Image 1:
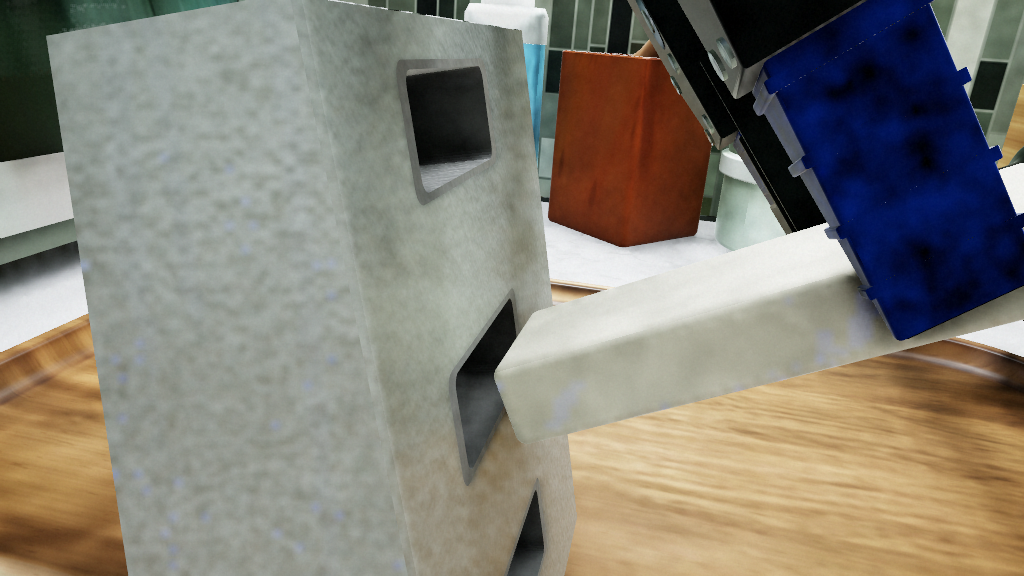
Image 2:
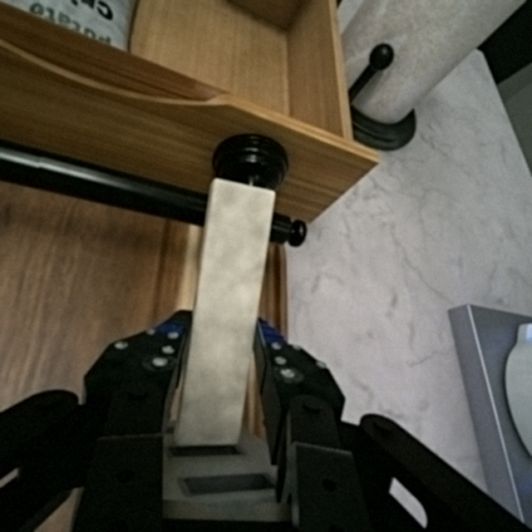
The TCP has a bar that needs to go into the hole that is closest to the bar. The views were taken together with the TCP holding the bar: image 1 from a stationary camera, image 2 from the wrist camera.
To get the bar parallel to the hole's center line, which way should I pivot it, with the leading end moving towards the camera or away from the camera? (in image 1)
towards
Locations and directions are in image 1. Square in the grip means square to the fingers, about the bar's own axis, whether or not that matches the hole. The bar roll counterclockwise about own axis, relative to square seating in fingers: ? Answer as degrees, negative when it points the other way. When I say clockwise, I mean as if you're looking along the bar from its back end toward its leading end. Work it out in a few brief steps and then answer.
Across its leading end, its midline runs from [511, 337] to [536, 406]
Square in the fingers, that would run from [512, 336] to [535, 408]
So it's rolled about 10° counterclockwise
=> 10
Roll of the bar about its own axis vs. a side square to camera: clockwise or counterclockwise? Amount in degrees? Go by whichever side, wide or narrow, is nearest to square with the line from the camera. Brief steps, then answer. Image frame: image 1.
Across its leading end, its midline runs from [511, 337] to [536, 406]
Square to the camera, that would run from [514, 336] to [534, 409]
So it's rolled about 16° counterclockwise
=> counterclockwise, 16 degrees
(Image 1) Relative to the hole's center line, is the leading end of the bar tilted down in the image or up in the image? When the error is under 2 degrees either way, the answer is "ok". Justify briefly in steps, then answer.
Leading end at [524, 372]
30 mm back along its center line: [720, 317]
If it were straight, that would be at [729, 368]
The difference has a component of 51.1 px up in the image
At about 7.1 px/mm, that's 51.1 / 7.1 = 7.2 mm
Its back end leans asin(7.2 / 30) = 14° that way, so its leading end points down in the image
=> down
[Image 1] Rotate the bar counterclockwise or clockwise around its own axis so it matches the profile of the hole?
counterclockwise
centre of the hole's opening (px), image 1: [493, 373]
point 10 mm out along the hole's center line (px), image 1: [556, 372]
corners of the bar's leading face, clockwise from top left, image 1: [529, 311], [551, 372], [517, 450], [488, 372]
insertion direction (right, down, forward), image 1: [-0.97, 0.05, 0.25]
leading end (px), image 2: [206, 439]
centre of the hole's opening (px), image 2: [205, 450]
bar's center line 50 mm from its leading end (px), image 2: [221, 337]
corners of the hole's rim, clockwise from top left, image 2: [168, 447], [232, 445], [242, 454], [173, 457]
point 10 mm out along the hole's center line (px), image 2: [208, 428]
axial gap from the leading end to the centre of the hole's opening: 4.9 mm
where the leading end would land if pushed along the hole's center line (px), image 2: [204, 450]
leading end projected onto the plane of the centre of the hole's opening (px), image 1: [493, 372]
